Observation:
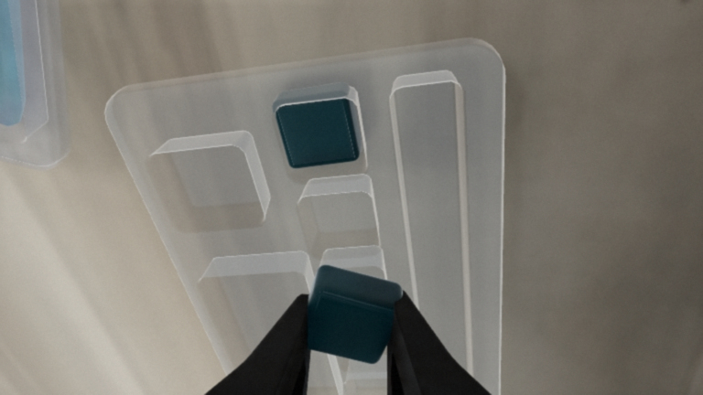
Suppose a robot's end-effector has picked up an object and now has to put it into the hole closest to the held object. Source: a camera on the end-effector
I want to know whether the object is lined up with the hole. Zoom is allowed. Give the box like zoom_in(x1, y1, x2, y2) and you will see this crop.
zoom_in(210, 140, 460, 390)
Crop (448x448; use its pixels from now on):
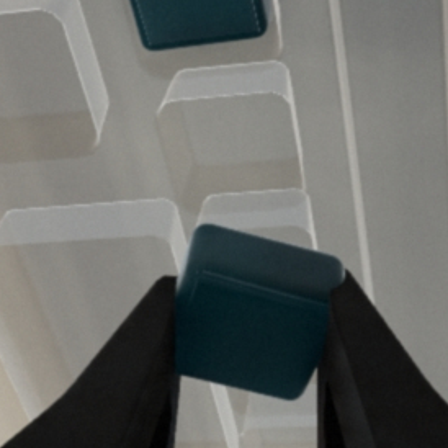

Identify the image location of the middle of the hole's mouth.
(231, 156)

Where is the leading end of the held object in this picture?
(252, 286)

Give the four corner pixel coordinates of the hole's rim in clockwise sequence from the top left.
(150, 104), (289, 91), (307, 206), (180, 215)

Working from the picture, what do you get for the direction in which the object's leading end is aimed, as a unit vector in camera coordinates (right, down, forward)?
[0.06, -0.54, 0.84]

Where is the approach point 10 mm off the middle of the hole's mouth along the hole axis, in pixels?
(225, 195)

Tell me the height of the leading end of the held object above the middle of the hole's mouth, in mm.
28.5

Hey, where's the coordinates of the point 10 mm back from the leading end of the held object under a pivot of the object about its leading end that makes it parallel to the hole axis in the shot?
(245, 343)

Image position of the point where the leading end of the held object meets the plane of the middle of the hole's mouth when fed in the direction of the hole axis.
(266, 159)

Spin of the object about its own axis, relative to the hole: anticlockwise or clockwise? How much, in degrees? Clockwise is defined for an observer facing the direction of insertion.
24.6 degrees clockwise

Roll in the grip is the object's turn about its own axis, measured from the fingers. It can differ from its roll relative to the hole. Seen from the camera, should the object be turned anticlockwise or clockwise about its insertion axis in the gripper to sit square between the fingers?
Anticlockwise

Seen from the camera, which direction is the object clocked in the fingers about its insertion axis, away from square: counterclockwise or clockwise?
clockwise

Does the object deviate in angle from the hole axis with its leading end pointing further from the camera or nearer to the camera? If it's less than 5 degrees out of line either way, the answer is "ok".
ok
